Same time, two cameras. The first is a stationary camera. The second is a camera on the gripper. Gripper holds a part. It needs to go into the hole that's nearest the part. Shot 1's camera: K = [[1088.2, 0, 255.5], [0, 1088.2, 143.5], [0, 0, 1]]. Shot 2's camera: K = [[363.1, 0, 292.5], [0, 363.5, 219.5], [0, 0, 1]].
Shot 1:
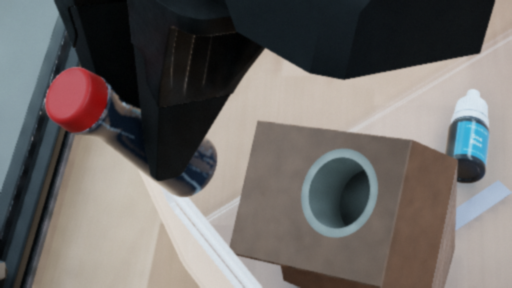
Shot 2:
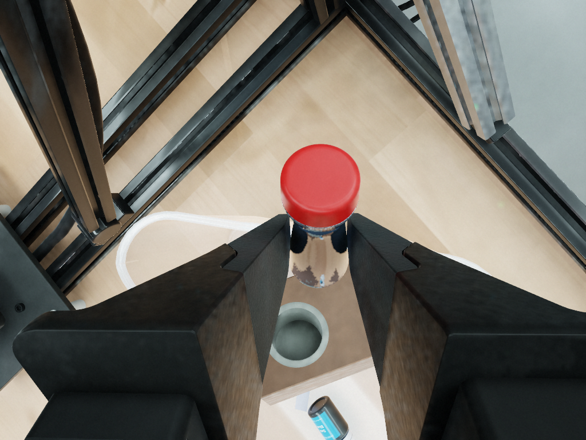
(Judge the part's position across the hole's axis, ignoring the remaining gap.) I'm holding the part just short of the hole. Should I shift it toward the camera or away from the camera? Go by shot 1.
I should shift it toward the camera.
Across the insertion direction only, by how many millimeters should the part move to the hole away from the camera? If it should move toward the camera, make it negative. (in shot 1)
-14.8 mm
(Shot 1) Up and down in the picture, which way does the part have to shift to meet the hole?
Up
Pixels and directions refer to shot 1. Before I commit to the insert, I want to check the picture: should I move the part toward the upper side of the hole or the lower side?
Move it toward the upper side in the picture.
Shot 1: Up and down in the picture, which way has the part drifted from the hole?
Down
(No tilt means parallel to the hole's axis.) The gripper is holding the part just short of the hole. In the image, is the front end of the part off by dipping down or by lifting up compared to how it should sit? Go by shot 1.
down
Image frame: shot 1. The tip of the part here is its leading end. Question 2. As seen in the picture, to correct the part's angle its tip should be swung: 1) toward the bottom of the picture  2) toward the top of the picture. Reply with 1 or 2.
2
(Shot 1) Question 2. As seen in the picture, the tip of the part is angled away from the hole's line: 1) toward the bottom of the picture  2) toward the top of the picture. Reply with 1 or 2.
1
